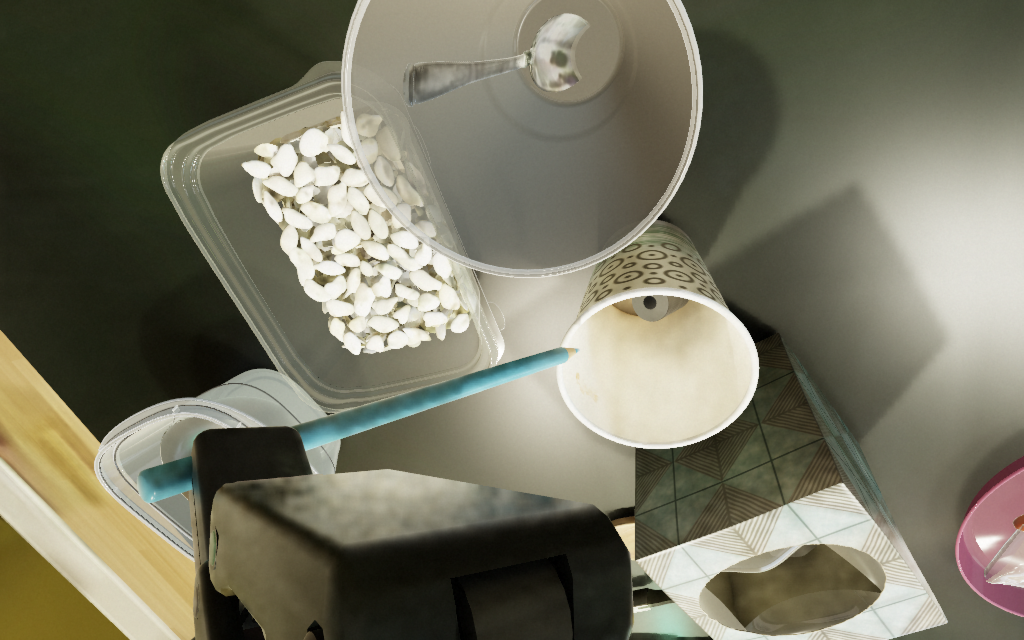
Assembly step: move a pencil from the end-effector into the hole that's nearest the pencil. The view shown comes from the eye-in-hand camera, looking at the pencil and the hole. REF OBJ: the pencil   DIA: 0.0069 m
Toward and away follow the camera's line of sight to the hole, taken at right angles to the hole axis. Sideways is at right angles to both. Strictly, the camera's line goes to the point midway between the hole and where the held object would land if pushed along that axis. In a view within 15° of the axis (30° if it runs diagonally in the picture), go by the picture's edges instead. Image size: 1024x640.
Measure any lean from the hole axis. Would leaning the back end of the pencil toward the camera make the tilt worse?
Yes
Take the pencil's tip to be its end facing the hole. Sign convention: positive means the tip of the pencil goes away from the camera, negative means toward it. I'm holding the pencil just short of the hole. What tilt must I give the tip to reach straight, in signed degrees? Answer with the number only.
-4
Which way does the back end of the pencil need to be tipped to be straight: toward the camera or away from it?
The back end needs to be tipped away from the camera.
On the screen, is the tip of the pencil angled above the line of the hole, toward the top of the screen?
No
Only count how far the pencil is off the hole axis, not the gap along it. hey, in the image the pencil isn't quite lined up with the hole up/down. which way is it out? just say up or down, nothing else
down
